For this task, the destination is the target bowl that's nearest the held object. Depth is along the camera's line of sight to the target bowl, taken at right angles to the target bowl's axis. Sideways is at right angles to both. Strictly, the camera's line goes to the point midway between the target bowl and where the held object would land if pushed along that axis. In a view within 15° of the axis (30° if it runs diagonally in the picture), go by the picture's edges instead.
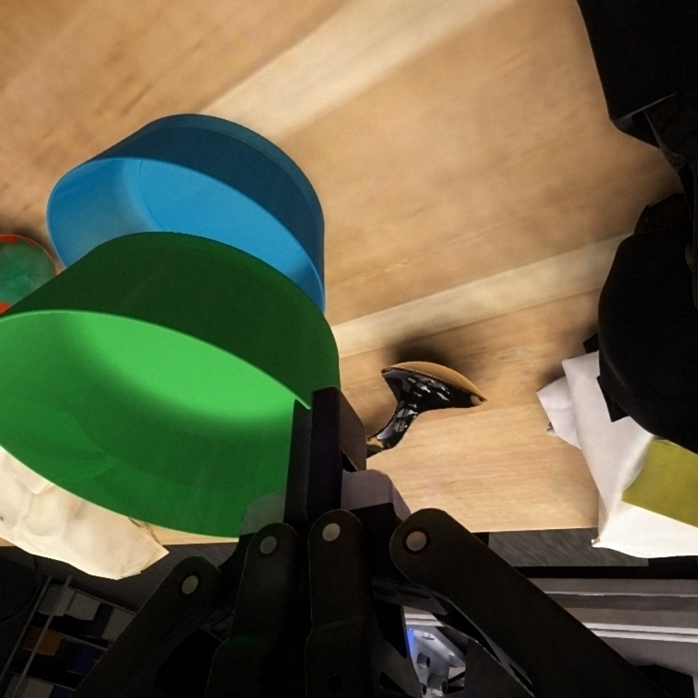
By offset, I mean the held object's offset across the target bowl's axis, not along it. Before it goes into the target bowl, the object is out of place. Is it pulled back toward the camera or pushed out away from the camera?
Pulled back
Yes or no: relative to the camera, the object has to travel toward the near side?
No
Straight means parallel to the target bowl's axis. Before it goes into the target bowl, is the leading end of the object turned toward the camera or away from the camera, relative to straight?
away
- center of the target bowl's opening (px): (188, 277)
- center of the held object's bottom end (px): (207, 338)
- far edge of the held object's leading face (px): (173, 400)
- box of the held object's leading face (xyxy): [75, 229, 338, 417]
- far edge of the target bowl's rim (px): (160, 341)
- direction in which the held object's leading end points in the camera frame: [0.17, -0.74, 0.65]
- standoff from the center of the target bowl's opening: 39.1 mm
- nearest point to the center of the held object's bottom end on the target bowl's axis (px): (150, 350)
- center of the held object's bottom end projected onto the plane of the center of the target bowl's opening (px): (242, 261)
